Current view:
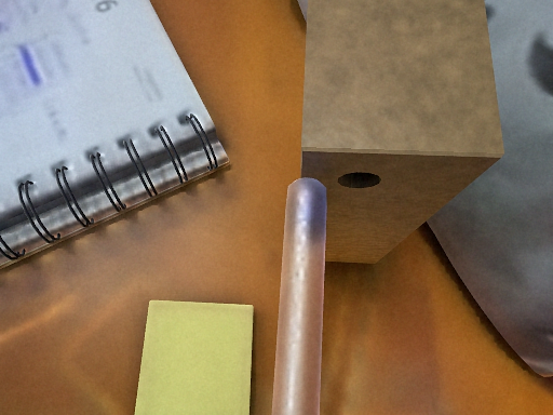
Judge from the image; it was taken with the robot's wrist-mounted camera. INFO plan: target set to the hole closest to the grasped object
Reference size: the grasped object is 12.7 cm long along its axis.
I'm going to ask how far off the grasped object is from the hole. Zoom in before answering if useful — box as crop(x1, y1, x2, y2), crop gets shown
crop(180, 120, 440, 380)
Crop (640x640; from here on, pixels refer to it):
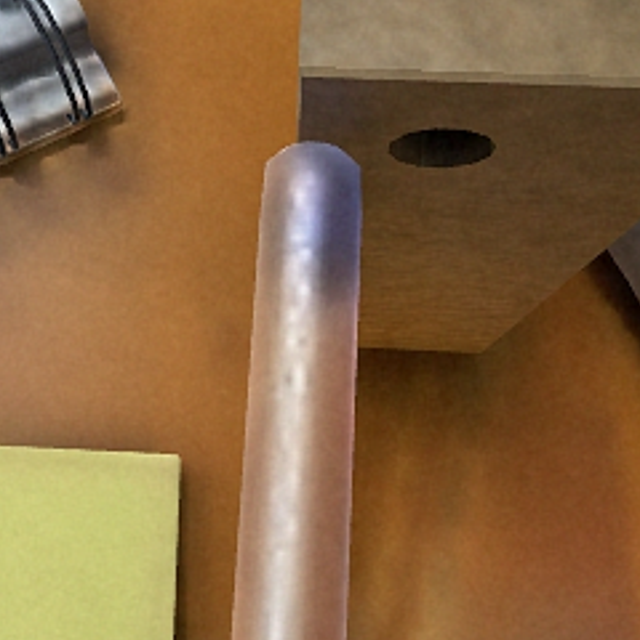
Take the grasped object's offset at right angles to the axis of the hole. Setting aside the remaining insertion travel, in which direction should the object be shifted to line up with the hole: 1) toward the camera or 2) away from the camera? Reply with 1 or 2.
2
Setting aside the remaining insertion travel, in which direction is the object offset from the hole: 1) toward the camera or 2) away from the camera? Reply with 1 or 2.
1
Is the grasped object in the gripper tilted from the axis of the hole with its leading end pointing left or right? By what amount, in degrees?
1 deg right
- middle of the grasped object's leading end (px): (313, 152)
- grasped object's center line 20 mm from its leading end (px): (299, 429)
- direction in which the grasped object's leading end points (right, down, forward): [0.07, -0.95, 0.29]
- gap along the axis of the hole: 2 mm
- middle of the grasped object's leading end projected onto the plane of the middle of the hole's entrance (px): (314, 133)
